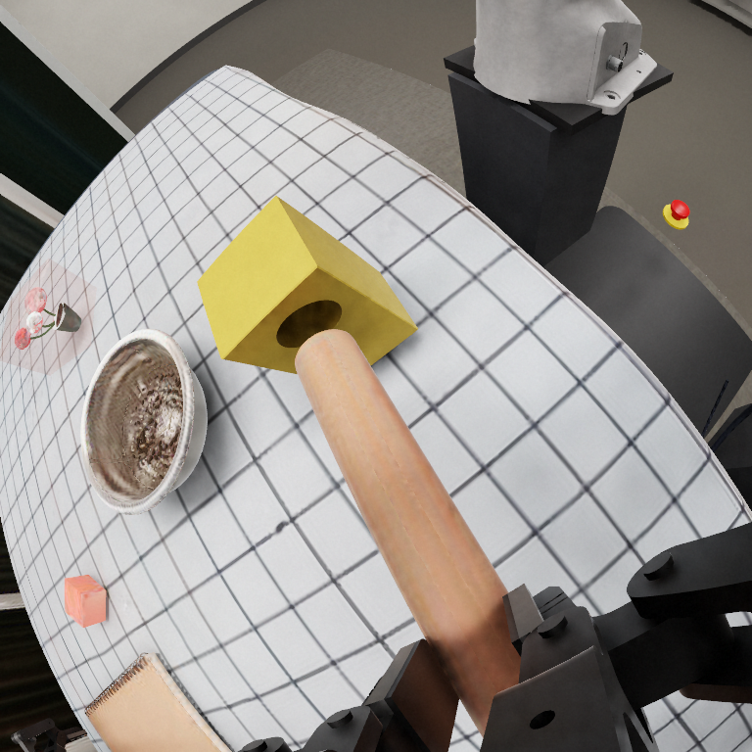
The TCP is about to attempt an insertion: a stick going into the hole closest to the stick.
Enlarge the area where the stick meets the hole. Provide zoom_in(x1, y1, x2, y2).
zoom_in(140, 220, 480, 560)
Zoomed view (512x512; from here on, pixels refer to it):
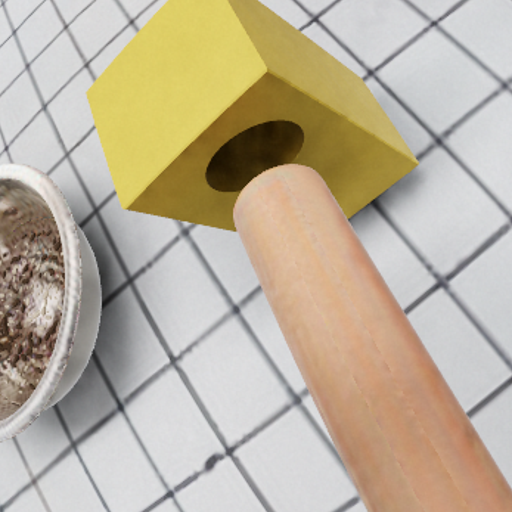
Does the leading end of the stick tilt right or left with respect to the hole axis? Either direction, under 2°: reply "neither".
neither
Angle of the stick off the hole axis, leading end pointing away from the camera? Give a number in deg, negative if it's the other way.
+15
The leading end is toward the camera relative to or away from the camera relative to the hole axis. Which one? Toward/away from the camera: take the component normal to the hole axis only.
Toward
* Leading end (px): (275, 197)
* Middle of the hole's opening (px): (255, 158)
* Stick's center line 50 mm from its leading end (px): (351, 343)
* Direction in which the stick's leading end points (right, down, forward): [-0.42, -0.70, 0.58]
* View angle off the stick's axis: 47°
